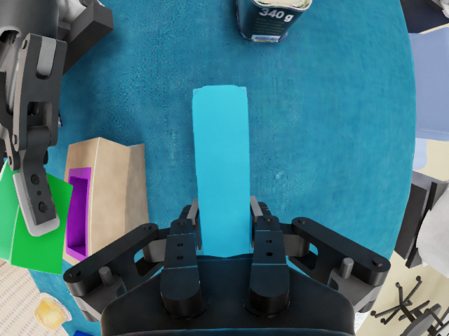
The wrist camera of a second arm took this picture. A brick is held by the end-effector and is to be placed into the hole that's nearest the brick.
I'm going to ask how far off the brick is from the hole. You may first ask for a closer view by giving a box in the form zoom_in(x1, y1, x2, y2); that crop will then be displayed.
zoom_in(0, 106, 230, 336)
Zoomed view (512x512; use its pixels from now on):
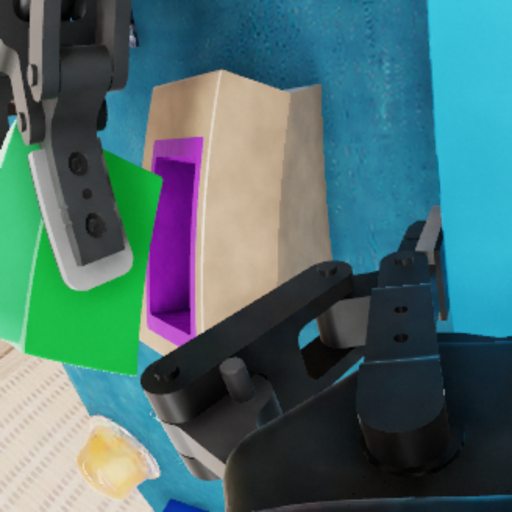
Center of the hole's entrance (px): (168, 241)
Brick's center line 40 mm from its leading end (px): (16, 235)
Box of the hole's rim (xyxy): [150, 156, 196, 336]
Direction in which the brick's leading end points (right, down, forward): [0.40, 0.41, 0.82]
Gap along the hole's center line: 29.0 mm
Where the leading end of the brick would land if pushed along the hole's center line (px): (198, 274)
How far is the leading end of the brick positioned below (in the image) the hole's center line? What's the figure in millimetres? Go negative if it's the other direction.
12.0
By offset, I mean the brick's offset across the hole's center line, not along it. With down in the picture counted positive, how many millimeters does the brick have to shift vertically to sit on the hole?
-12.0 mm
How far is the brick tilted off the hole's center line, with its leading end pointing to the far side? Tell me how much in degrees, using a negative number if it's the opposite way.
-1.2
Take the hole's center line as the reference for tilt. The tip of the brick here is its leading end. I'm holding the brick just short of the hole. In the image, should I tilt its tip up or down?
Up
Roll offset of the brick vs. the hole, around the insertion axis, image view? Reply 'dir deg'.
ccw 11.8
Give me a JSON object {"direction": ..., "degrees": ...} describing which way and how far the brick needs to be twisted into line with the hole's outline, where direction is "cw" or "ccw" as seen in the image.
{"direction": "cw", "degrees": 11.8}
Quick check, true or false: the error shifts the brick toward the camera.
True
